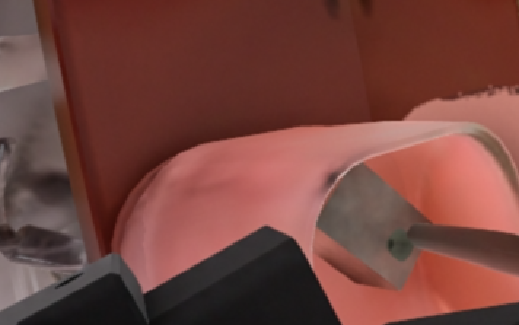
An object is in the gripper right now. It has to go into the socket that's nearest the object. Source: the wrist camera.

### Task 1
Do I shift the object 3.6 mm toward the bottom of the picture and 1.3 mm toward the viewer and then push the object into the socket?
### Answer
Not yet. Tilt the object's back end 3 deg toward the top of the picture and 12 deg away from the viewer, pivoting on its leading end. Then make that move, and guide it straight in.
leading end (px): (418,235)
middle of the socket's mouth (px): (400,245)
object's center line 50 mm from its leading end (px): (503,251)
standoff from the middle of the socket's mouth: 6.9 mm
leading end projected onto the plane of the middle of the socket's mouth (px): (405,234)
